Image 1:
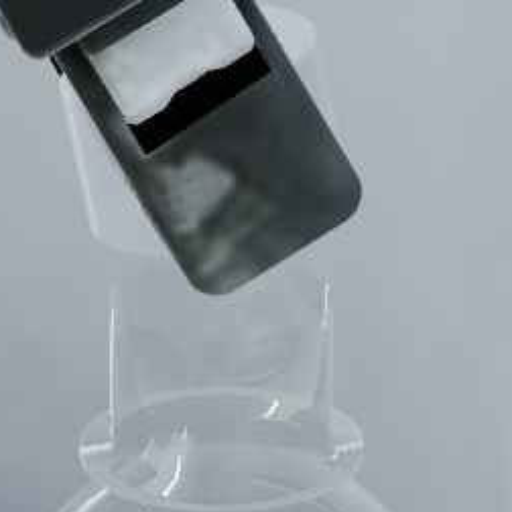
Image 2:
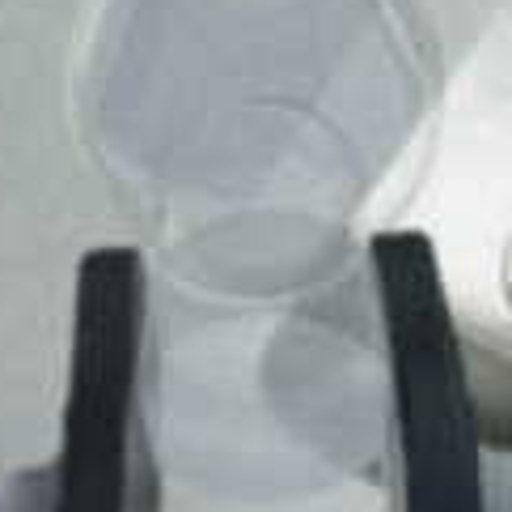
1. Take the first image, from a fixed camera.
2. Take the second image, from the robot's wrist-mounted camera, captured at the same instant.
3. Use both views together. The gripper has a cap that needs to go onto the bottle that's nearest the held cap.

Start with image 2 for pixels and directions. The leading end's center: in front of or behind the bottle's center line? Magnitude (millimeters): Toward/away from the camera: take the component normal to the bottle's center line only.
behind, 0.3 mm
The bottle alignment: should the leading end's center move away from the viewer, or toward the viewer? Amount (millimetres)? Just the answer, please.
toward, 0.3 mm
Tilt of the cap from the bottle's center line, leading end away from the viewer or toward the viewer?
toward
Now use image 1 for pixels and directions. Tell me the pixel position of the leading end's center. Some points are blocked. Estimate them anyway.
(218, 198)
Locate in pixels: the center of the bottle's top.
(221, 437)
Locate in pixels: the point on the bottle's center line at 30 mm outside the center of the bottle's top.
(219, 194)
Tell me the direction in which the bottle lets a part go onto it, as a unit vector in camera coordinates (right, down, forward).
[0.01, 0.91, 0.41]
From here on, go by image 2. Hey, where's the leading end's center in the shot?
(263, 307)
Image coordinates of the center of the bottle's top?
(257, 201)
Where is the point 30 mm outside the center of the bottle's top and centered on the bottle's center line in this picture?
(258, 306)
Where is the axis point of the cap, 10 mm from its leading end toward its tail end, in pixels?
(265, 365)
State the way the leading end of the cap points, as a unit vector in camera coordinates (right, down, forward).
[-0.03, -0.54, 0.84]
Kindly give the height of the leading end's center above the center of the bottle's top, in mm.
29.8 mm
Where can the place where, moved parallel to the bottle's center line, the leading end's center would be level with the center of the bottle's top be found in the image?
(260, 202)
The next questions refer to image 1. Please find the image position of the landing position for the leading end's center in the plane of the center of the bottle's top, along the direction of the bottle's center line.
(219, 439)
